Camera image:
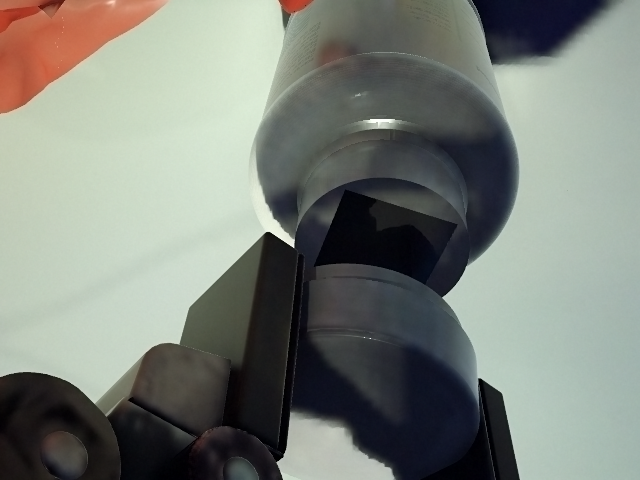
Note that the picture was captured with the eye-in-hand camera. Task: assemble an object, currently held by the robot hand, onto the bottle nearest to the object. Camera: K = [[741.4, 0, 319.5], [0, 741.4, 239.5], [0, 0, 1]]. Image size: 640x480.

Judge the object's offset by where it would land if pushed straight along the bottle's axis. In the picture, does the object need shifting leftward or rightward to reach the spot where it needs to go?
It needs shifting rightward.
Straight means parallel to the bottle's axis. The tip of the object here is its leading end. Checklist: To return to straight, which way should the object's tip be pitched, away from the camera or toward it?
The tip should be pitched 4° away from the camera.
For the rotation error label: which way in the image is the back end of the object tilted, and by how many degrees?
Left, 3°
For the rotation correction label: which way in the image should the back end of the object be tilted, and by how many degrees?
Right, 3°
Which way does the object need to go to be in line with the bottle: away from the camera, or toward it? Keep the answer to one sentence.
It needs to go toward the camera.
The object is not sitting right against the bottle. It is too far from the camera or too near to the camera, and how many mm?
Too far from the camera, by 5.8 mm.
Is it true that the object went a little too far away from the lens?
Yes
